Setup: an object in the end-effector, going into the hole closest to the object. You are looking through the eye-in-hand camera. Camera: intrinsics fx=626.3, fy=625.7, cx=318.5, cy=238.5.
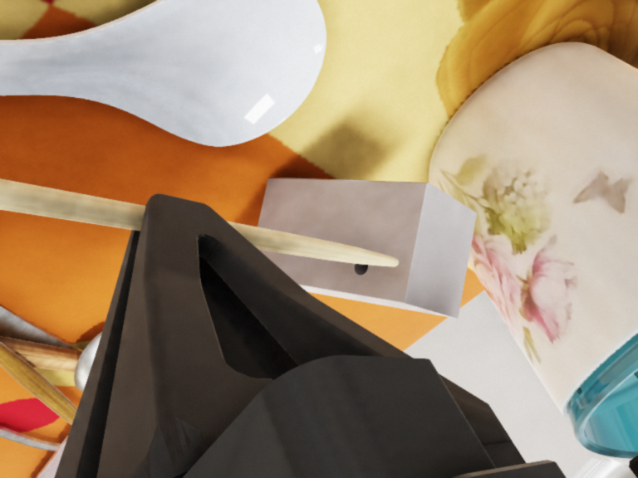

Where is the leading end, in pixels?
[396, 262]
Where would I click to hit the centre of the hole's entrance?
[361, 267]
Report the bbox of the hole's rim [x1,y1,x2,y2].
[354, 259, 368, 275]
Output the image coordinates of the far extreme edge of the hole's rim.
[354, 264]
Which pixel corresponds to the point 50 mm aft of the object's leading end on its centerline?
[270, 241]
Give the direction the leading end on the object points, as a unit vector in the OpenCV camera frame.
[0.71, 0.13, 0.69]
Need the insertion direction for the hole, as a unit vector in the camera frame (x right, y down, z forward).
[0.59, 0.22, 0.77]
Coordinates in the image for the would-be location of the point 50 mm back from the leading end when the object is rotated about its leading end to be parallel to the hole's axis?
[294, 222]
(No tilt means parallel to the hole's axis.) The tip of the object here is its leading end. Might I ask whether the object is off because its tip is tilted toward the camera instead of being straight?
Yes
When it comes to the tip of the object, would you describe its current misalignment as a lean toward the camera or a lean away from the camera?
Toward
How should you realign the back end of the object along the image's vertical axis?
Tilt it up
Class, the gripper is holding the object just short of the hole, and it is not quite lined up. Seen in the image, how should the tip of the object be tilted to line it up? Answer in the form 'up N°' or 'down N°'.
down 7°
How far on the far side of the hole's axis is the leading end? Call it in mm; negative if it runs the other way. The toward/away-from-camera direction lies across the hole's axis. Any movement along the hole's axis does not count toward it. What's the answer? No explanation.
-13.7
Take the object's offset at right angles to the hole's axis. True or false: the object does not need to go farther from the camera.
False
